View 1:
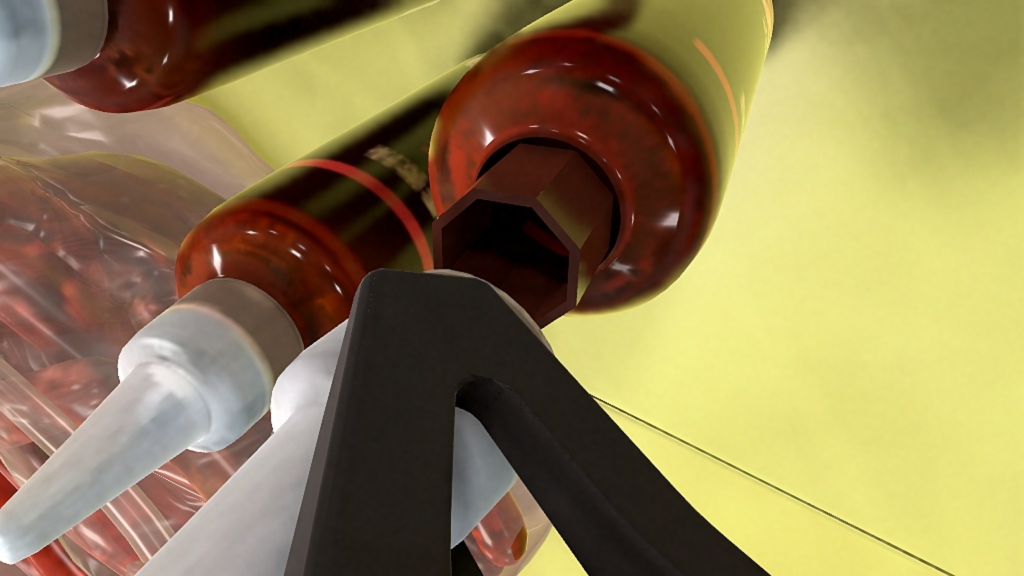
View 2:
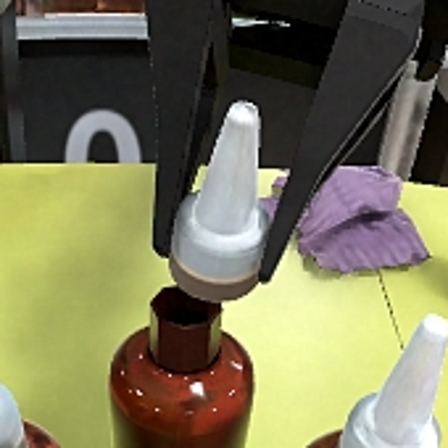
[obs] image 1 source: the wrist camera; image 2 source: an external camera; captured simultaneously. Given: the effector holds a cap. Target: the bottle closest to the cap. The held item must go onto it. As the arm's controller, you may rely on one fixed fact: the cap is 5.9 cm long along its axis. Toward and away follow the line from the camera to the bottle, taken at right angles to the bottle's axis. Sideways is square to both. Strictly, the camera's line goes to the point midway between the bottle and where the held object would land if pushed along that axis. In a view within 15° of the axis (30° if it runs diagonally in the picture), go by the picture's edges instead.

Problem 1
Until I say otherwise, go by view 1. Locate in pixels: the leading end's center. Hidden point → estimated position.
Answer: (469, 368)
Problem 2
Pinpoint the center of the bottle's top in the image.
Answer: (503, 264)
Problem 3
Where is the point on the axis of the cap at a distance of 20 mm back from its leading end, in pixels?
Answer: (367, 459)
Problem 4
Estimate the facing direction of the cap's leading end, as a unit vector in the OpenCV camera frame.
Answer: [0.51, -0.41, 0.76]
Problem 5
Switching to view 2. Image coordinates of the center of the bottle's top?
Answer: (186, 305)
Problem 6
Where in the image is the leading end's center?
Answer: (215, 267)
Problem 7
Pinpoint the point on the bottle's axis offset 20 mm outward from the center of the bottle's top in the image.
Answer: (189, 253)
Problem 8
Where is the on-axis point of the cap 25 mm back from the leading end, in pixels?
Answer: (225, 206)
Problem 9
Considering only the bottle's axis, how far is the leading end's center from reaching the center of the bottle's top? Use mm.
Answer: 12.9 mm
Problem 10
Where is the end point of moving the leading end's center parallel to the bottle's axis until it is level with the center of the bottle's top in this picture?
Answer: (211, 300)
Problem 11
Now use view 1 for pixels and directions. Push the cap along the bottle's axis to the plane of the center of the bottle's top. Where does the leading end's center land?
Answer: (504, 317)
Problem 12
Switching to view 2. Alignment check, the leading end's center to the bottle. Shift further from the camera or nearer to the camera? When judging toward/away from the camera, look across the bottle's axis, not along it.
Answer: nearer
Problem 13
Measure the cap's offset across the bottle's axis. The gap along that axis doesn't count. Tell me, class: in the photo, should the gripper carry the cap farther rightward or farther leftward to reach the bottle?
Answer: It should carry it farther leftward.
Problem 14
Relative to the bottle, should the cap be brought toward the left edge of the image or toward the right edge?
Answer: It should be brought toward the left edge.
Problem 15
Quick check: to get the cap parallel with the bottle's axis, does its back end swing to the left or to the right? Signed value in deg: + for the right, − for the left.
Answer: -3
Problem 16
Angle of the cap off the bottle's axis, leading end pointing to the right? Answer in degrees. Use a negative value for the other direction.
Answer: -3
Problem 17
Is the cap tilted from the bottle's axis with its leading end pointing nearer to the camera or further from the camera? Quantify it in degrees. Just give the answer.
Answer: further, 10°
